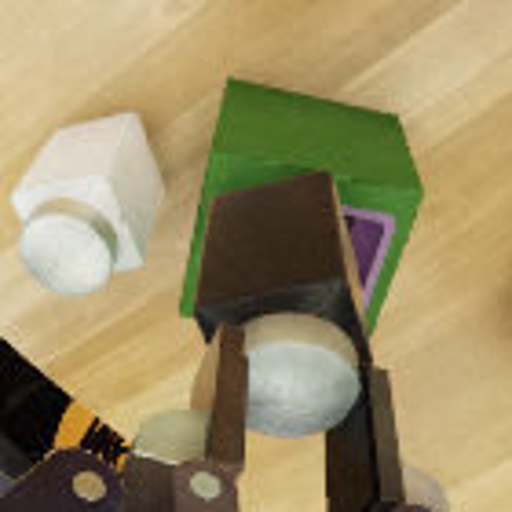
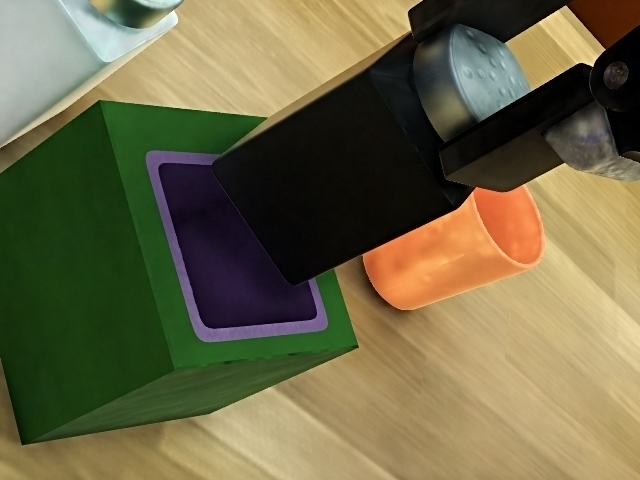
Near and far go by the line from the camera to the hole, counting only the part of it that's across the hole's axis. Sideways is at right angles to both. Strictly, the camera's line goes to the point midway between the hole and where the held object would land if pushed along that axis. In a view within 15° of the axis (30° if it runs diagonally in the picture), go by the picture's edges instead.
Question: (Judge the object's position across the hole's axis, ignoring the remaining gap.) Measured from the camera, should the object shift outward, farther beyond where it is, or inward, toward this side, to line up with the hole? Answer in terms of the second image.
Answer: Inward
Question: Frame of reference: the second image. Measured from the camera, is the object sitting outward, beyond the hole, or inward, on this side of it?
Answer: Outward
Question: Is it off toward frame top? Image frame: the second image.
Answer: Yes
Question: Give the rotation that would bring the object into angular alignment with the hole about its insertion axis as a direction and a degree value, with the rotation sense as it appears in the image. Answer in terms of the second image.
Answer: clockwise 28 deg
